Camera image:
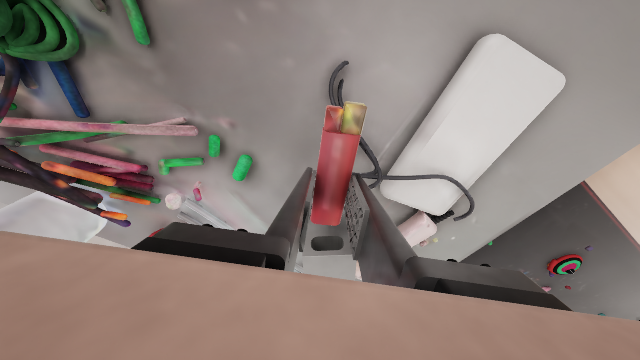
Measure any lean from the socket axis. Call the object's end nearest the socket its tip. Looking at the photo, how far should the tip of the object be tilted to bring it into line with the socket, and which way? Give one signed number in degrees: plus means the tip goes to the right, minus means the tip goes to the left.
9°
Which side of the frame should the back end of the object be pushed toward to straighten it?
Left
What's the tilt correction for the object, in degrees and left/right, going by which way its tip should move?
9° right
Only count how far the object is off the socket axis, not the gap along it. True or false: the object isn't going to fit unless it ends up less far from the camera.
True
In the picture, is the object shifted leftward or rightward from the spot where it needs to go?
It's shifted leftward.
